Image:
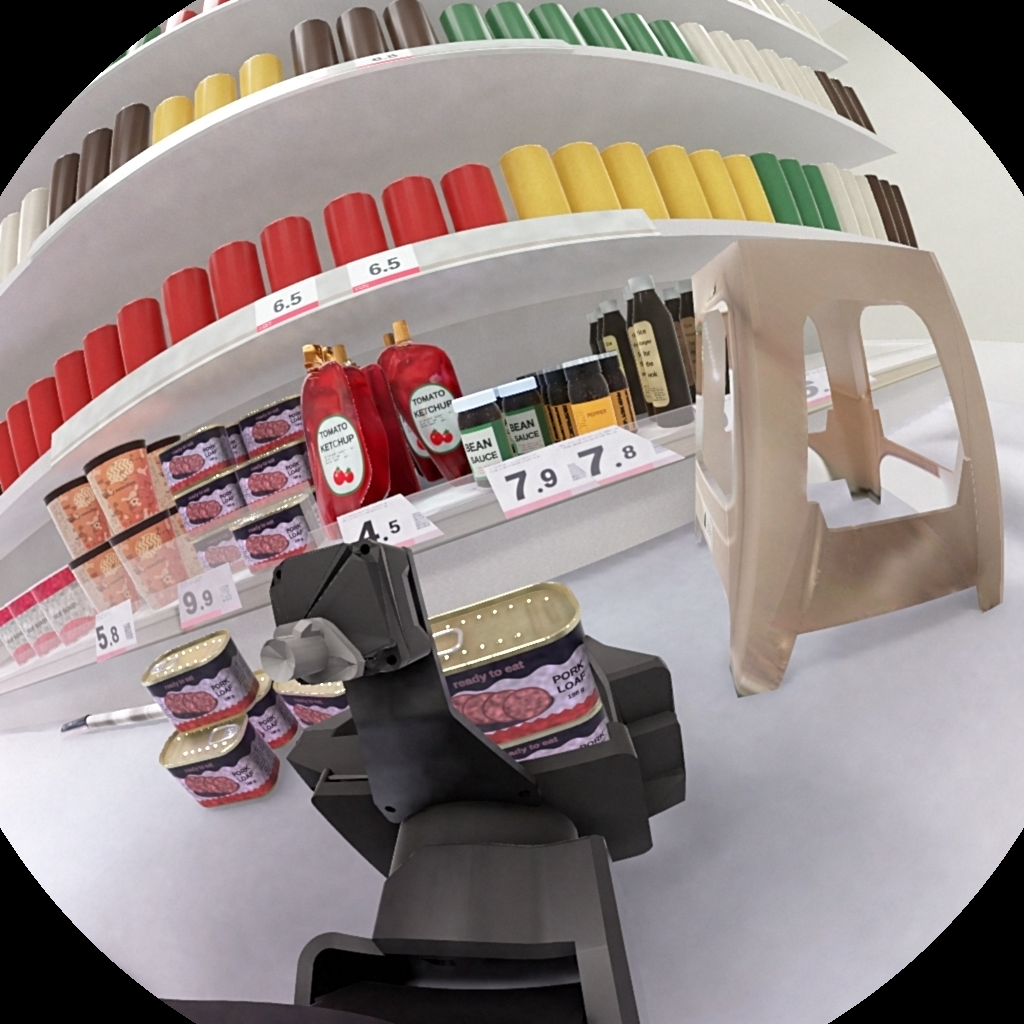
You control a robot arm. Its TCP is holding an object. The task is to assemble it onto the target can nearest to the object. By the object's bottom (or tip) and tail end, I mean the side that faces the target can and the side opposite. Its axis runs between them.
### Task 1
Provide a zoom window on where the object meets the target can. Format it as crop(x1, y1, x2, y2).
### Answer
crop(330, 500, 690, 860)
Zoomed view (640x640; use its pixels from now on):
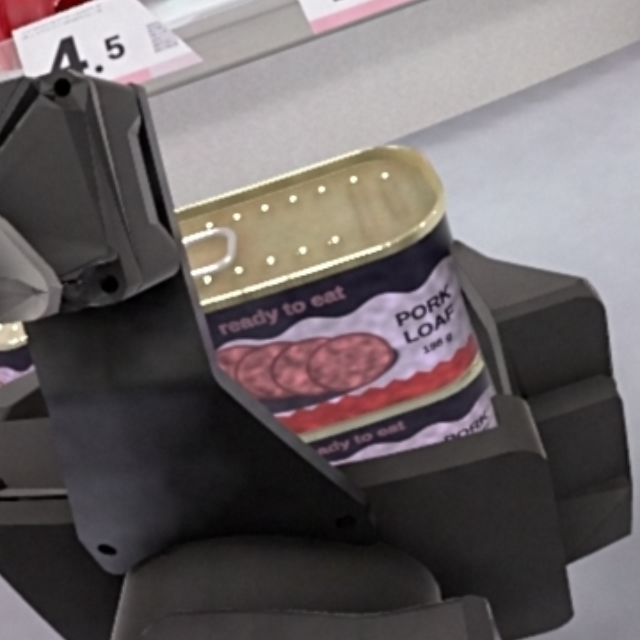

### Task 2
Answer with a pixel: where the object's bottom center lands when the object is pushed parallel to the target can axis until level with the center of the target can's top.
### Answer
[330, 377]

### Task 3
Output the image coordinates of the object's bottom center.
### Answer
[328, 373]

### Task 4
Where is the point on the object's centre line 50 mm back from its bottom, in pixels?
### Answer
[276, 251]

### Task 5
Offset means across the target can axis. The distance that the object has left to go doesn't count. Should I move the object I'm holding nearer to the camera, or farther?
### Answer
I should move it farther.

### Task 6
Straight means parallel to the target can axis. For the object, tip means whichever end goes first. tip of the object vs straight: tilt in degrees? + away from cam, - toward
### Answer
-2°

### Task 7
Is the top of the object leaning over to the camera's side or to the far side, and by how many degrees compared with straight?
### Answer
To the far side, 2 degrees.

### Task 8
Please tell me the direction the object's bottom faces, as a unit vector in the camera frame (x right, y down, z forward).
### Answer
[0.30, 0.92, 0.26]

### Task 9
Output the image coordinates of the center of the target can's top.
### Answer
[332, 362]

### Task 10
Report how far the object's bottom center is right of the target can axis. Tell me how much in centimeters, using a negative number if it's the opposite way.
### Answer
-0.24

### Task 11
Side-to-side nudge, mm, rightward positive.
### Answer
2.4 mm
